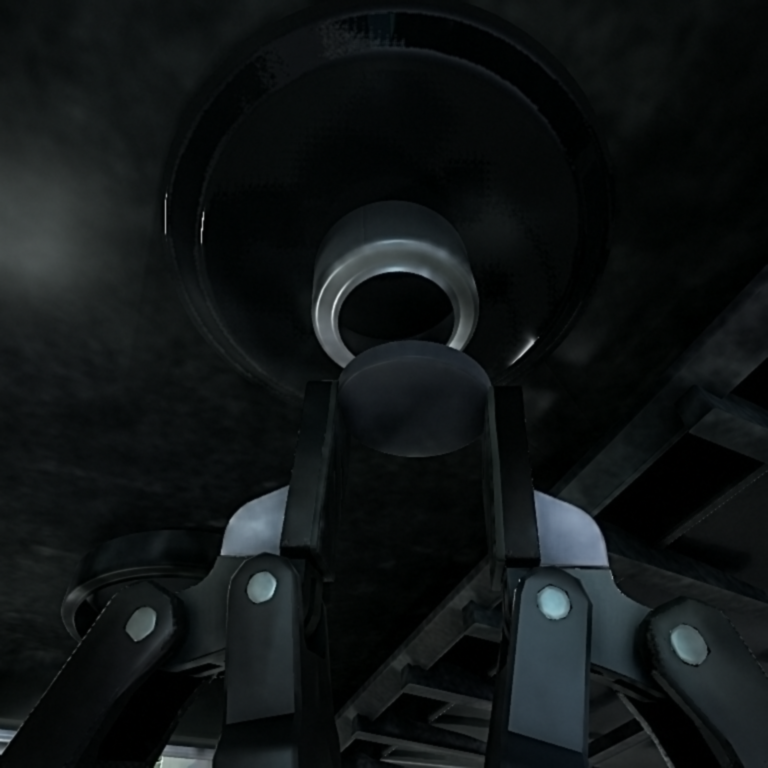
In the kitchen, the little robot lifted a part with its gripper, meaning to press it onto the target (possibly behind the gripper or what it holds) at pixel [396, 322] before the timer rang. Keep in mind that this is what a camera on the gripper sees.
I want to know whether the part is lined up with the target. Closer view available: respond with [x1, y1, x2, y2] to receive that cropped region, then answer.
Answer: [250, 230, 550, 530]
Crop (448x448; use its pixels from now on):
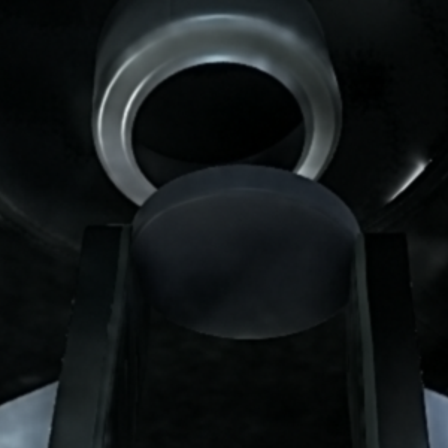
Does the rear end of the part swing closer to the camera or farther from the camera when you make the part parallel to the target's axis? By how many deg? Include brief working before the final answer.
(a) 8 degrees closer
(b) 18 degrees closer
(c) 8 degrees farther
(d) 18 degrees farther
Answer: Leading end at [244, 244]
10 mm back along its center line: [242, 298]
If it were straight, that would be at [250, 290]
The difference has a component of 7.3 px farther from the camera
At about 5.07 px/mm, that's 7.3 / 5.07 = 1.4 mm
Its rear end leans asin(1.4 / 10) = 8° that way, so its leading end points closer to the camera
So: a
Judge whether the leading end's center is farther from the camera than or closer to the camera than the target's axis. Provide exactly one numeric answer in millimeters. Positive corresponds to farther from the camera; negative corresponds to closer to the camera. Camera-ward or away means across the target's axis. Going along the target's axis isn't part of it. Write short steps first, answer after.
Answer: Leading end at [244, 244], target at [219, 138]
Gap along the axis ≈ 27.0 mm
Pushed straight on, it lands at [231, 146]
Its miss has a component of 9.1 px farther from the camera
Scale that way ≈ 4.77 px/mm
Offset = 9.1 / 4.77 = 1.9 mm
So: 1.9
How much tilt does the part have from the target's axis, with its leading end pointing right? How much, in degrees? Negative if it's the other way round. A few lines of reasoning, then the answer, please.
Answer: Leading end at [244, 244]
10 mm back along its center line: [242, 298]
If it were straight, that would be at [250, 290]
The difference has a component of 8.7 px left
At about 7.06 px/mm, that's 8.7 / 7.06 = 1.2 mm
Its rear end leans asin(1.2 / 10) = 7° that way, so its leading end points right
So: 7
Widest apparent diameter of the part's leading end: 231 px
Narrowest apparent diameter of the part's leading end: 150 px
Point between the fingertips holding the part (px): [245, 255]
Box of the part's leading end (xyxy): [130, 161, 361, 312]
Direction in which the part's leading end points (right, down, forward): [0.06, -0.75, 0.66]
